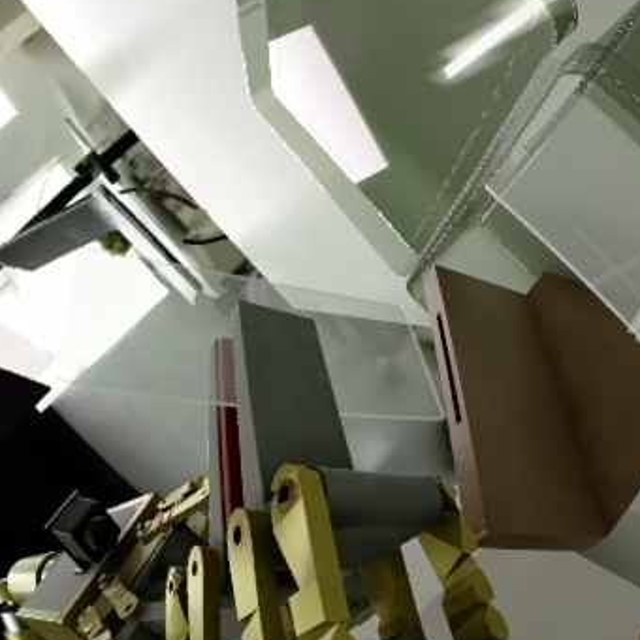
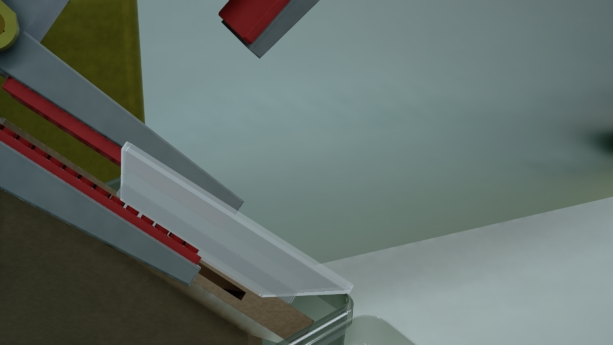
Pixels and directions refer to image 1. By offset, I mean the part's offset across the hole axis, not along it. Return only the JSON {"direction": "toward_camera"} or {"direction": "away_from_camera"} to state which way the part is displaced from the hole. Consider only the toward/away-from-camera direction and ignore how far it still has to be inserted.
{"direction": "away_from_camera"}
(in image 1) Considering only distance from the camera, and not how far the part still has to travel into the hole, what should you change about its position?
Move it closer to the camera
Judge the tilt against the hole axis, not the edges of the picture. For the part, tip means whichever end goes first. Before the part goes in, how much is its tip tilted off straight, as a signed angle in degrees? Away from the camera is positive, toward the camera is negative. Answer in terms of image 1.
+12°
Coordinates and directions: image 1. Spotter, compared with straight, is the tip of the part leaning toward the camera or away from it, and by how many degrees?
Away from the camera, 12°
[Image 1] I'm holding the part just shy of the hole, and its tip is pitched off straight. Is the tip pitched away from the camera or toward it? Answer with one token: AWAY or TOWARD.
AWAY
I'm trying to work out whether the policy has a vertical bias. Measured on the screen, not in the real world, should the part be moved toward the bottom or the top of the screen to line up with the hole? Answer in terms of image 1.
Top
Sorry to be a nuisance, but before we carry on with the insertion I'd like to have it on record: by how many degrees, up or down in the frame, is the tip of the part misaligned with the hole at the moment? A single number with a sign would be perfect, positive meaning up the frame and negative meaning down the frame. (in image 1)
+7°
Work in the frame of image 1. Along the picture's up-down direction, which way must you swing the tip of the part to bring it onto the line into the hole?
Downward
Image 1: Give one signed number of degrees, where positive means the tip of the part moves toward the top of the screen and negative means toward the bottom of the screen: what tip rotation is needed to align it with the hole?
-7
